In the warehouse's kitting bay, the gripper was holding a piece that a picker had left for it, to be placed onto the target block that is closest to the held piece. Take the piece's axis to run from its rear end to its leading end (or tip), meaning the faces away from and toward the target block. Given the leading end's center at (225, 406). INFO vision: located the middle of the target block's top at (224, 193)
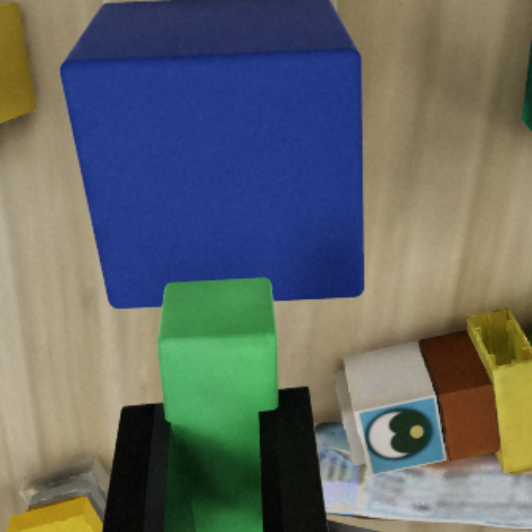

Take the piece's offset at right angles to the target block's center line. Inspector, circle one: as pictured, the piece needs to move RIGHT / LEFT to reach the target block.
Right
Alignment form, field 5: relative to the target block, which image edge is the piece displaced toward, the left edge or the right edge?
Left edge
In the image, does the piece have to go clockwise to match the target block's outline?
No.
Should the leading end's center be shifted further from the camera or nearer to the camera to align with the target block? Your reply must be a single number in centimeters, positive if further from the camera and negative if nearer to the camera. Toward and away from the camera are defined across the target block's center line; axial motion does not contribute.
-2.16
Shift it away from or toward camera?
Toward
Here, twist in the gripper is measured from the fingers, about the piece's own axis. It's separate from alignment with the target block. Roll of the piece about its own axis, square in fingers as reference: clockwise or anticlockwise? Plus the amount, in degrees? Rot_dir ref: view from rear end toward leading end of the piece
5° clockwise
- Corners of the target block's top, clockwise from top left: (56, 67), (361, 37), (365, 299), (111, 323)
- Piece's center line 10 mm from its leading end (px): (225, 450)
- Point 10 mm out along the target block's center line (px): (225, 218)
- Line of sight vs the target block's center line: 25°
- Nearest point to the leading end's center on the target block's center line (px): (227, 293)
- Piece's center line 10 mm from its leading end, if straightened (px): (226, 450)
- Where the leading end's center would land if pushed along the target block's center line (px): (223, 292)
